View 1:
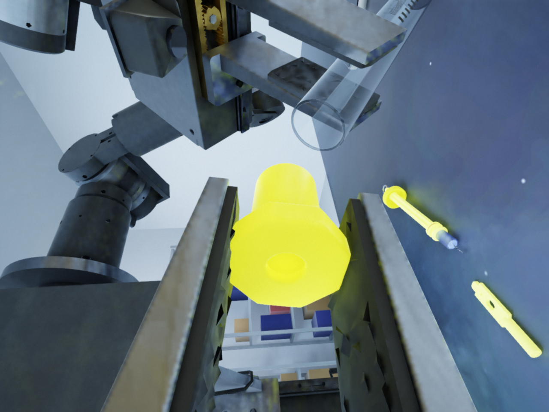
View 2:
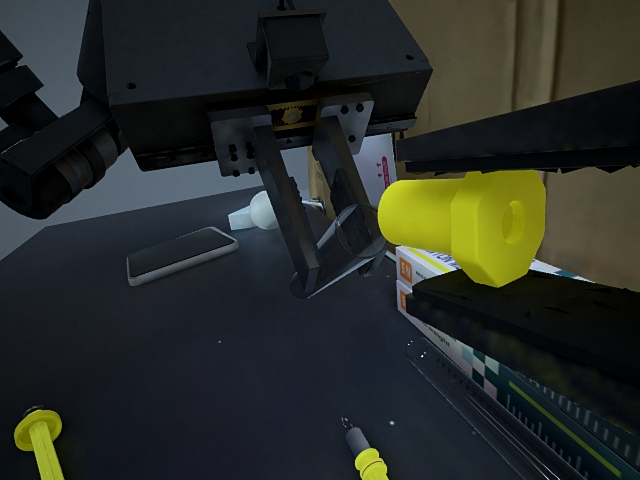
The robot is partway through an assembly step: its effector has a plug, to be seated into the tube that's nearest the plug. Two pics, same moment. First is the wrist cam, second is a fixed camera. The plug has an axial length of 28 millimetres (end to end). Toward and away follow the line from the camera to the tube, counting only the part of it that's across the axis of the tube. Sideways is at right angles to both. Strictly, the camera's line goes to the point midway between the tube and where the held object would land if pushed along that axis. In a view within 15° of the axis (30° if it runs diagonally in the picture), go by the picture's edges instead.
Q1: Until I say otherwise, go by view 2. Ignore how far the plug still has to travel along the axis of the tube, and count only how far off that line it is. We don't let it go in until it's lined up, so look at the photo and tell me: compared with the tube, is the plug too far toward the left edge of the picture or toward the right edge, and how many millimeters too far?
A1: Toward the right edge, 1.0 mm
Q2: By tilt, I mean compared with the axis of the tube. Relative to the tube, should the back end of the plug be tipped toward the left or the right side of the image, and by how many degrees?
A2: Toward the left side, 23 degrees
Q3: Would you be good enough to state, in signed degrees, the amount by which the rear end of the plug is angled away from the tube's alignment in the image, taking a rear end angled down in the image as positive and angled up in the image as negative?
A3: +19°
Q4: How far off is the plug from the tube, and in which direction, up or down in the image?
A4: 3.2 mm down
